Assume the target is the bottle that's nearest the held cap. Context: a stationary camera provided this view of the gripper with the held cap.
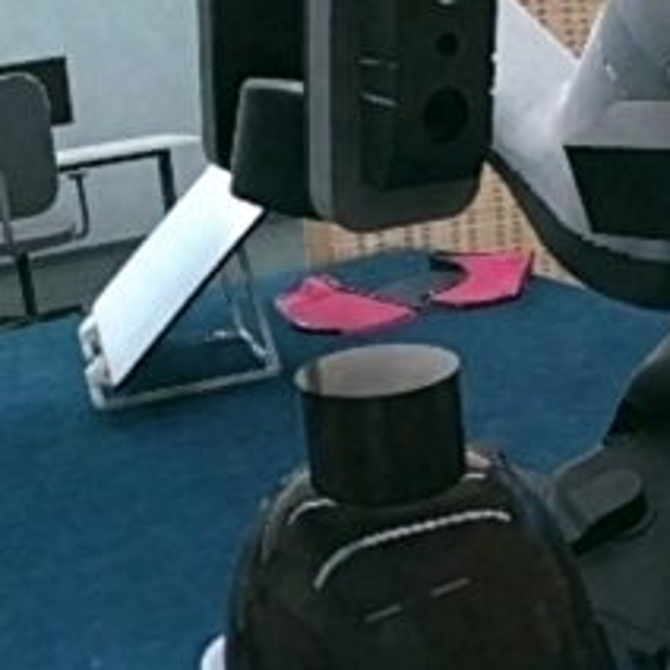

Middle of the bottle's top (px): [376, 367]
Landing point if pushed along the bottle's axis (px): [347, 372]
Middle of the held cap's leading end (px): [327, 204]

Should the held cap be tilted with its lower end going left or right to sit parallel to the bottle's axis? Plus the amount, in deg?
15° right

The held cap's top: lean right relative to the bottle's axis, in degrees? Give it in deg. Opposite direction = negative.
15
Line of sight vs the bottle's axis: 72°
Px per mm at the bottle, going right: 6.8
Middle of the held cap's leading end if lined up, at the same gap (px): [358, 200]

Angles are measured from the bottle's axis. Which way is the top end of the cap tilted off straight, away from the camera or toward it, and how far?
Toward the camera, 2 degrees

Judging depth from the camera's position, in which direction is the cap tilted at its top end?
Toward the camera's position
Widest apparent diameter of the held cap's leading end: 200 px
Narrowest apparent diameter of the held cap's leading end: 35 px
